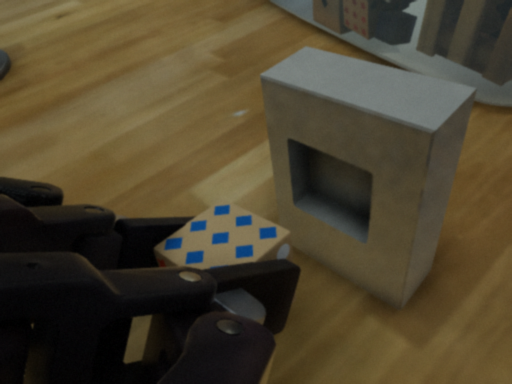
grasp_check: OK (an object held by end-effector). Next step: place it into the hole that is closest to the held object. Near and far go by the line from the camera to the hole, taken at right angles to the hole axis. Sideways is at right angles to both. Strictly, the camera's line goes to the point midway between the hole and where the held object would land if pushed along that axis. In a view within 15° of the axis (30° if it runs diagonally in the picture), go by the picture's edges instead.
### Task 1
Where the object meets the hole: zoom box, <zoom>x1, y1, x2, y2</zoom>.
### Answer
<zoom>170, 110, 430, 370</zoom>
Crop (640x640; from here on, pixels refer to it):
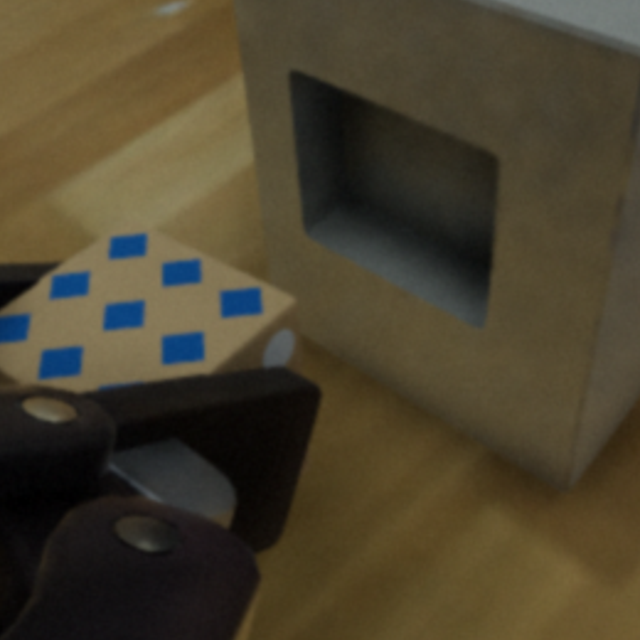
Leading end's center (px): (226, 338)
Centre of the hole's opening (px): (387, 201)
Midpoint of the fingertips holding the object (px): (181, 390)
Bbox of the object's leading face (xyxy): [135, 212, 317, 466]
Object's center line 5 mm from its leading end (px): (200, 358)
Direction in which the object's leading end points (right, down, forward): [0.70, -0.47, 0.54]
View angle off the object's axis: 61 degrees
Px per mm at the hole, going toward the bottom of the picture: 7.1
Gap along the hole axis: 28.9 mm
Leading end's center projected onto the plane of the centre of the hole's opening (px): (356, 219)

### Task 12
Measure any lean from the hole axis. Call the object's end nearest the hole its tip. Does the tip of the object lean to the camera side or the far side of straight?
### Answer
It leans to the far side, by 5°.

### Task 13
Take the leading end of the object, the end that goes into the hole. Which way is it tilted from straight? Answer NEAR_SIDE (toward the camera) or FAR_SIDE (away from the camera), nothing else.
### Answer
FAR_SIDE

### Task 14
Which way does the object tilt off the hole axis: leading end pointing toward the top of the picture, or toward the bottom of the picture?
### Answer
Down

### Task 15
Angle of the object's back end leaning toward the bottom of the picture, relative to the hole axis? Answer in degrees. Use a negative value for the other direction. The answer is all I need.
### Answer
-4

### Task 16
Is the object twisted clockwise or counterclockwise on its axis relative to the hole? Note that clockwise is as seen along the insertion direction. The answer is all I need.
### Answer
Counterclockwise

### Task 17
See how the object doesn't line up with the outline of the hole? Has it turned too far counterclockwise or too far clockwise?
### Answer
counterclockwise

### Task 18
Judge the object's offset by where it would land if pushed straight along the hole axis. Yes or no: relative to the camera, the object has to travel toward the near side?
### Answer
Yes

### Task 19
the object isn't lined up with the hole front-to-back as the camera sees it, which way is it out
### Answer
back, away from the camera
